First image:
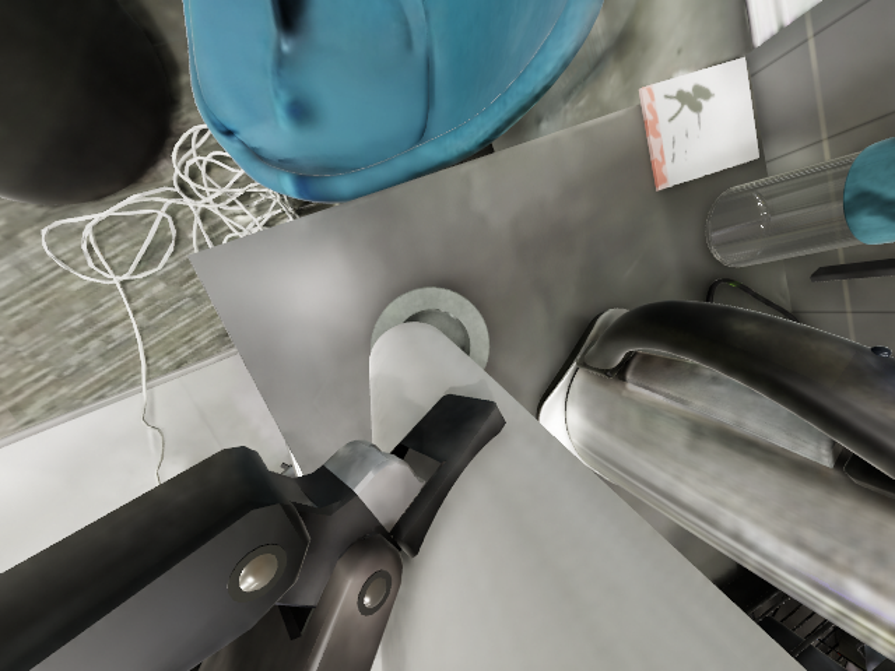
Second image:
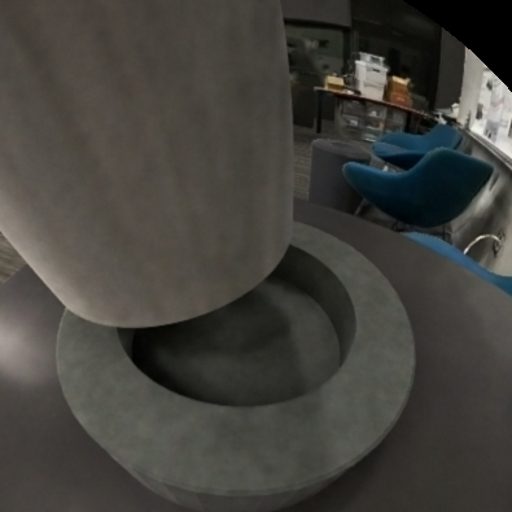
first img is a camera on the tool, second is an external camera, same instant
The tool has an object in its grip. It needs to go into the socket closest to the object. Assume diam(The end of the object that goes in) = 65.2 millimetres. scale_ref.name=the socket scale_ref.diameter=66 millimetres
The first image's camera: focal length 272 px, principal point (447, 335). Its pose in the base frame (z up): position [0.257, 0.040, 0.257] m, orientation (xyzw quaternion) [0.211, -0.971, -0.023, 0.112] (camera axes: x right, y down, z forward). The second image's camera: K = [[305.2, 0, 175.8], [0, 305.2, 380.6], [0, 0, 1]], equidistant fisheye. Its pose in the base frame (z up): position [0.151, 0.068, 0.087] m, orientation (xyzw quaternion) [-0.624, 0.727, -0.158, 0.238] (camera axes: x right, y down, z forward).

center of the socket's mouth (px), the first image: (432, 347)
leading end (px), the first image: (412, 362)
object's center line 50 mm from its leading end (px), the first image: (426, 391)
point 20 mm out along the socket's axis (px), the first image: (436, 351)
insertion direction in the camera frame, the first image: [-0.21, -0.09, 0.97]
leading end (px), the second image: (163, 226)
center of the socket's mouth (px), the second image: (236, 297)
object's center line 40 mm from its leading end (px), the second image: (105, 83)
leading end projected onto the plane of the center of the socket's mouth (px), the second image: (173, 277)
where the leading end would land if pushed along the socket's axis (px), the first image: (411, 358)
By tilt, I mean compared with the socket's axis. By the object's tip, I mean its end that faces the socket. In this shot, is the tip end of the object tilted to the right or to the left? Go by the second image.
It's tilted to the right.
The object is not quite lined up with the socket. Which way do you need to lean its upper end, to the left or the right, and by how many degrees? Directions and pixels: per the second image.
To the right, 6°
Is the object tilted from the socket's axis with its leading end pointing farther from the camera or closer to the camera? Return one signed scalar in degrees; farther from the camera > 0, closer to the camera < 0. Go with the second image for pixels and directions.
9
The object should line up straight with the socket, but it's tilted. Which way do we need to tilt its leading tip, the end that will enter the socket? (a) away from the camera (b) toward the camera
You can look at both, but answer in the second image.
b
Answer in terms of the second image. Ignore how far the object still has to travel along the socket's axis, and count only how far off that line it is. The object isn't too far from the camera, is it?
Yes, it is.
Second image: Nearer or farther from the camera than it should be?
farther
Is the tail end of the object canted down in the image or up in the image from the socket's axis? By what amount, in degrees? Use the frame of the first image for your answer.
down, 9°
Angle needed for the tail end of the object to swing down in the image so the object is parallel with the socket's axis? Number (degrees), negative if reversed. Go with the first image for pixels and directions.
-9
